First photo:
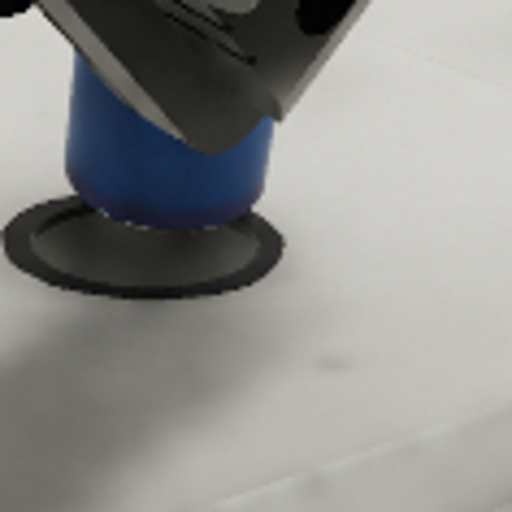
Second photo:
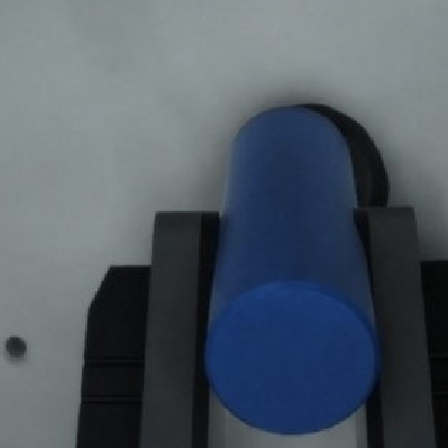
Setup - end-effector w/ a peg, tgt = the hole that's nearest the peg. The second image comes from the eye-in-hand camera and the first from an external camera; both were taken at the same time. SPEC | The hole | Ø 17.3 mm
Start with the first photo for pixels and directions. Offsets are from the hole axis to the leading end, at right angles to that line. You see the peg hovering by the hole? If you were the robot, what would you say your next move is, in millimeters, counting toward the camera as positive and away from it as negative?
+3.6 mm
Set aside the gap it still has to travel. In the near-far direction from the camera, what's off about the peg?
It's too far from the camera.
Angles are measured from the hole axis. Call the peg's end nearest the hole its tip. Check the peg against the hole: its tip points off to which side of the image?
Left
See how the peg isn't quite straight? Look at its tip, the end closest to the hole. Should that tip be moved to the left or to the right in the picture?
Right
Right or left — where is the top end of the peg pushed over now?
It is pushed over to the right.
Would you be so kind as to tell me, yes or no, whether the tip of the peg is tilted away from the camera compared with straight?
Yes
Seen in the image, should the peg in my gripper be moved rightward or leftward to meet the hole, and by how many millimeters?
Leftward, 1.3 mm
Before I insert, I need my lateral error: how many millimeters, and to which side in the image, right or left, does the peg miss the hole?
1.3 mm, right
